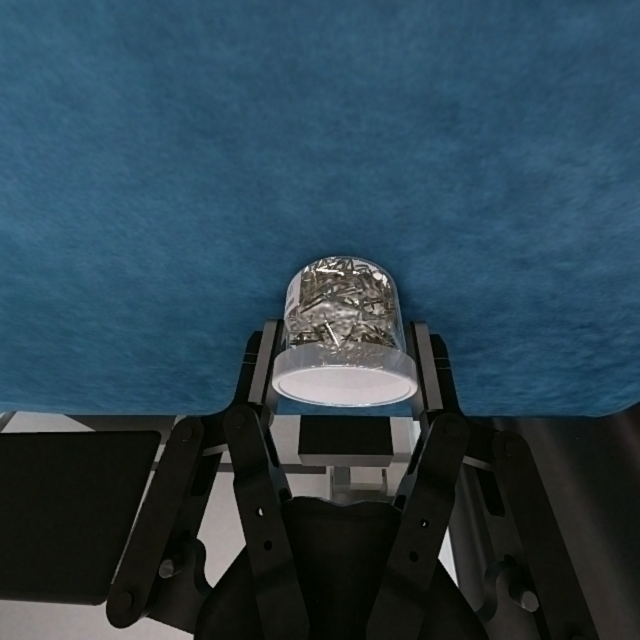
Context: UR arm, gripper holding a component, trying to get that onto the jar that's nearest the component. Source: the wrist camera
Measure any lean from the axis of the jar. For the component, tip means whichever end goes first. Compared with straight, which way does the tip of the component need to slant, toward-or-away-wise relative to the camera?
Away from the camera

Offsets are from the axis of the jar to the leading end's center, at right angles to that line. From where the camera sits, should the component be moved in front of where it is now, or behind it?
behind

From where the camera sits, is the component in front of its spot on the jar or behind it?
in front

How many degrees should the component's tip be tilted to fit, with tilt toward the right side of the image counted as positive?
-2°

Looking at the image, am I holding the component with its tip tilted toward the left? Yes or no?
No
